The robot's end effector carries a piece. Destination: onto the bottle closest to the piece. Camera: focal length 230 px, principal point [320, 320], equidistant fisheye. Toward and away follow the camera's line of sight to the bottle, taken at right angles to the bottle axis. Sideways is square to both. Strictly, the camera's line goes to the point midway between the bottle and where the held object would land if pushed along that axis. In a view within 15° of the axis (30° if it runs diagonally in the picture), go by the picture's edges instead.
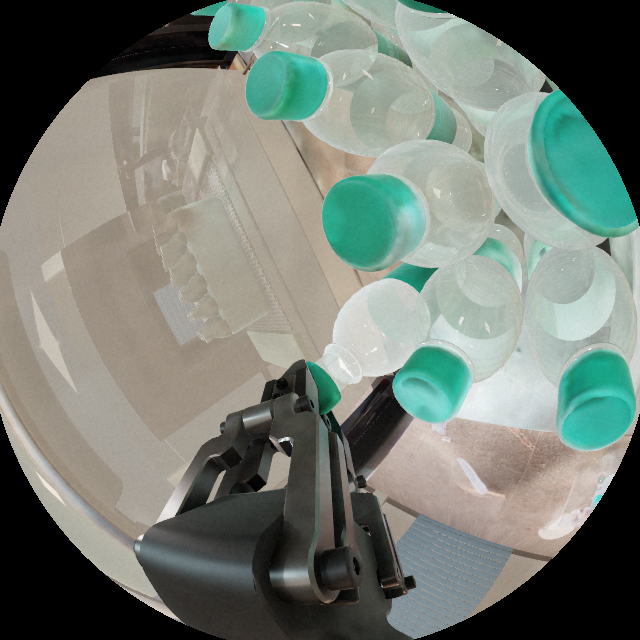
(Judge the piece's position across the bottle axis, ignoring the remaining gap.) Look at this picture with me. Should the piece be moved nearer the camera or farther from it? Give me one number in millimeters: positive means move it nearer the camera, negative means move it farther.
-7.4 mm

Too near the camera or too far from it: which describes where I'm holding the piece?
Too near the camera.
